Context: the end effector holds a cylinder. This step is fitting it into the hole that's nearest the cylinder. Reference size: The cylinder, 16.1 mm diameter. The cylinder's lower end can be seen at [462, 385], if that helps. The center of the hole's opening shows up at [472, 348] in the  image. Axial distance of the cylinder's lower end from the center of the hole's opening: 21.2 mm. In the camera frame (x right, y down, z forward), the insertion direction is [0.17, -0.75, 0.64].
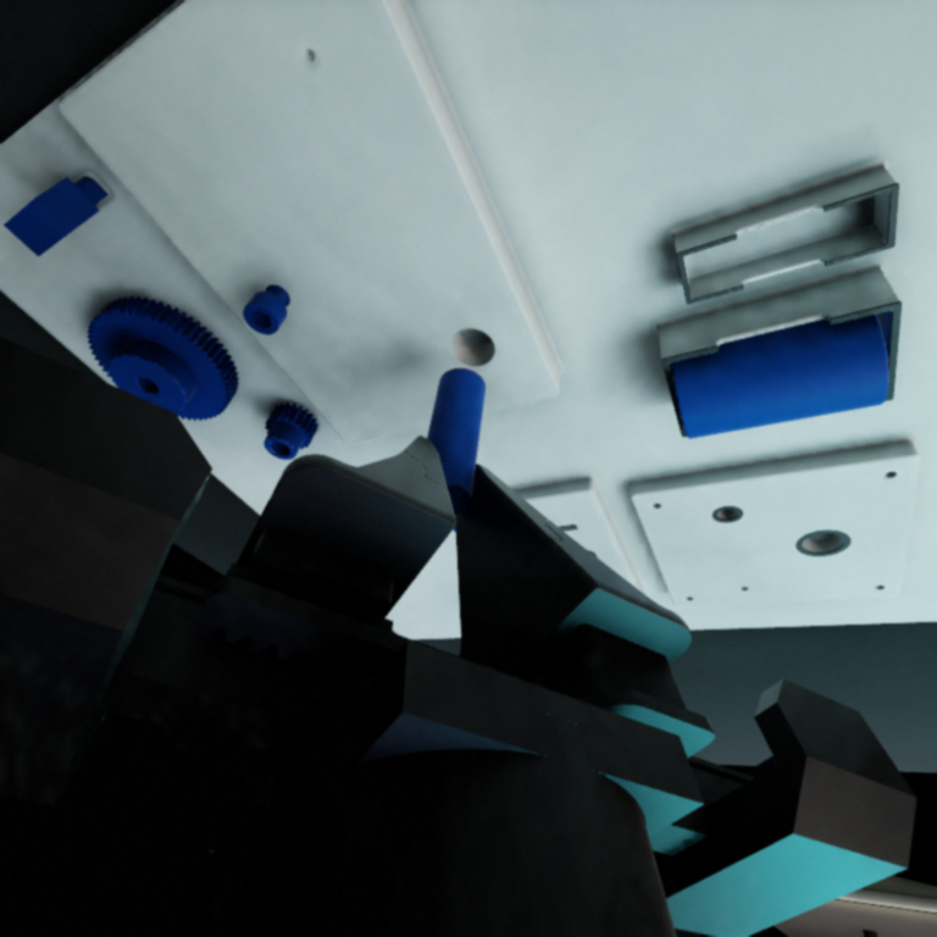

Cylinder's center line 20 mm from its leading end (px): [455, 427]
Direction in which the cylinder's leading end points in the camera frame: [0.11, -0.76, 0.64]
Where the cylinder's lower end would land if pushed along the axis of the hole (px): [472, 347]
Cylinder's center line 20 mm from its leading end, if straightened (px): [451, 426]
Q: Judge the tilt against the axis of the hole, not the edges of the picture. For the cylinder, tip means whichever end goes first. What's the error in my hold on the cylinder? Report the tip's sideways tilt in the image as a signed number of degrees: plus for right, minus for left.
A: -4°
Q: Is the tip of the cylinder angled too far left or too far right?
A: Too far left
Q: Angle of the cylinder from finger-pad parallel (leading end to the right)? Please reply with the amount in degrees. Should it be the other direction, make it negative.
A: -1
